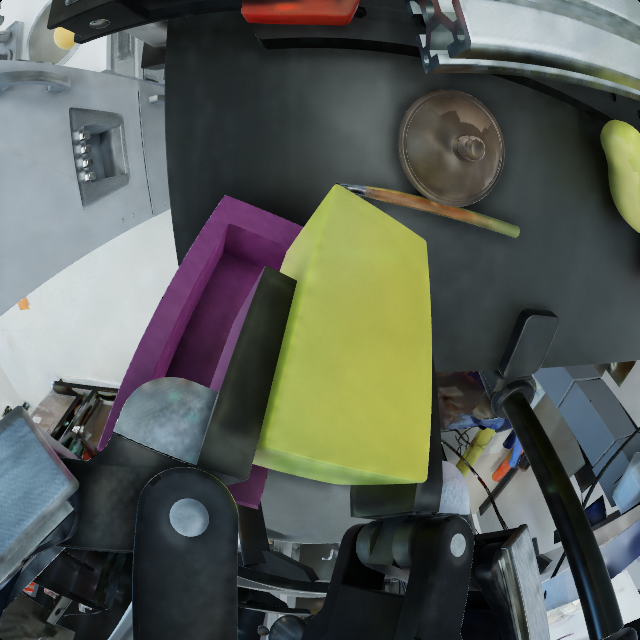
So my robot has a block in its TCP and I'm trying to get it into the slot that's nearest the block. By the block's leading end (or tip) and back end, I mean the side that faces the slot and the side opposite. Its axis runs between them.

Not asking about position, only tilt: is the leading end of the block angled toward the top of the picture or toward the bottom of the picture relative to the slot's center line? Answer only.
Down

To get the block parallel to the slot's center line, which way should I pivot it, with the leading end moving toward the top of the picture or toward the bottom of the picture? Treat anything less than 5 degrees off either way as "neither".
neither

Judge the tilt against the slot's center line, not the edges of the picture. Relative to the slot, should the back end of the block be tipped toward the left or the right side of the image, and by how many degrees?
Toward the left side, 7 degrees

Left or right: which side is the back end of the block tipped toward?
Right

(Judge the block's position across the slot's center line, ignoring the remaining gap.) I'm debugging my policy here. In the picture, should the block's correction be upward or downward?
Upward

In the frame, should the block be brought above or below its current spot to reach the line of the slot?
Above

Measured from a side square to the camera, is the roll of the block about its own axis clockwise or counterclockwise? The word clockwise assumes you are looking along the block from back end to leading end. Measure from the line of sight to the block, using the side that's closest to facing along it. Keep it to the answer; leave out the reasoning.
Counterclockwise
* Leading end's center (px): (308, 356)
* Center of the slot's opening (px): (235, 315)
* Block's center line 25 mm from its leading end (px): (364, 315)
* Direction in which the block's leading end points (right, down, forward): [-0.48, 0.42, 0.77]
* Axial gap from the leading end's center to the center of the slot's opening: 8.2 mm
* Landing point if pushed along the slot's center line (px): (299, 365)
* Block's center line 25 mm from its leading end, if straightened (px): (351, 319)
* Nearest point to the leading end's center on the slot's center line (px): (239, 303)
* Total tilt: 8 degrees
